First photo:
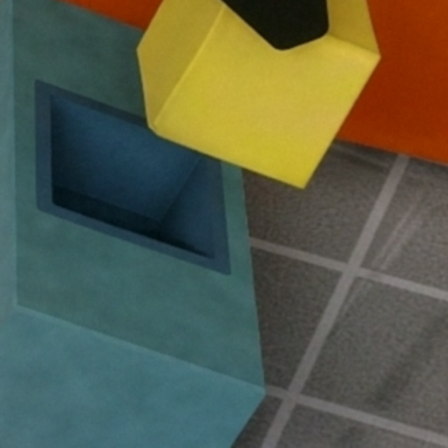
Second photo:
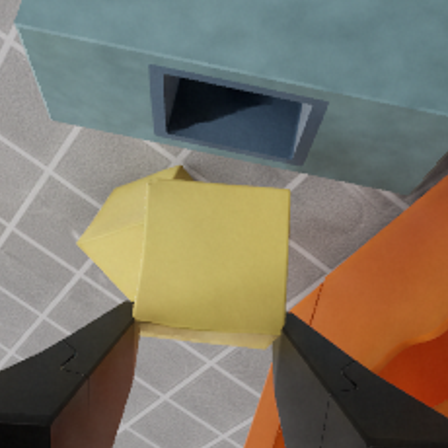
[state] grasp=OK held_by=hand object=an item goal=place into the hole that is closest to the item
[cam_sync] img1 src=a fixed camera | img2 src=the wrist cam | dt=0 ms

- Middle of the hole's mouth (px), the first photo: [131, 176]
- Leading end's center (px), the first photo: [218, 119]
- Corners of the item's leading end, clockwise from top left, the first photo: [133, 49], [283, 106], [305, 192], [148, 133]
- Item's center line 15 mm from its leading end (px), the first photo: [251, 58]
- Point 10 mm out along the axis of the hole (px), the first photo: [152, 140]
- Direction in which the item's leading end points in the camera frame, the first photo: [-0.44, 0.81, 0.40]
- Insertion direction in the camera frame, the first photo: [-0.45, 0.72, 0.52]
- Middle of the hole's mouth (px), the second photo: [232, 120]
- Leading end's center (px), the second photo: [214, 204]
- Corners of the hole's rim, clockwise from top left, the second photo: [163, 73], [313, 104], [291, 159], [165, 133]
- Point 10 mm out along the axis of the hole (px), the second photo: [225, 155]
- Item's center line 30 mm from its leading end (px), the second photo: [207, 319]
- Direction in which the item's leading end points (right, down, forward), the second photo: [0.06, -0.94, 0.35]
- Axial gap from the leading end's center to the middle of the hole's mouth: 20 mm
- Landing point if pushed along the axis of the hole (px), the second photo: [229, 134]
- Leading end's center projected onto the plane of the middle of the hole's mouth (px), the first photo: [173, 191]
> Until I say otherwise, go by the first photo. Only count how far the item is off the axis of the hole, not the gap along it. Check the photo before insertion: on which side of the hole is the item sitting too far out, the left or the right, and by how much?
The right, 9 mm
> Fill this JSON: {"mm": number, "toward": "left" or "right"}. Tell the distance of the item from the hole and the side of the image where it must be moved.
{"mm": 9, "toward": "left"}
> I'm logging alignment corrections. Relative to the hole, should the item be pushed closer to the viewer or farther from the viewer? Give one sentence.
It should be pushed closer to the viewer.
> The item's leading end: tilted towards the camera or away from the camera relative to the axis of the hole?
Towards
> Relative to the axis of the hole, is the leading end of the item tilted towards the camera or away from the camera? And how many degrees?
Towards, 7.8°
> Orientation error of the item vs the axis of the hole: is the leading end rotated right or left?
Right
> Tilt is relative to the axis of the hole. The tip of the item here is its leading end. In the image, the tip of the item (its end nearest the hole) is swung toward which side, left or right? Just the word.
right
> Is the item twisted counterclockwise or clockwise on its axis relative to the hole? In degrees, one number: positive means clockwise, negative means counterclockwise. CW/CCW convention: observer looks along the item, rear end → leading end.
1.6
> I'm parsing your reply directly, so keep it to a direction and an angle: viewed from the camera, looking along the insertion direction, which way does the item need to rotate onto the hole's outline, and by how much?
counterclockwise 1.6°
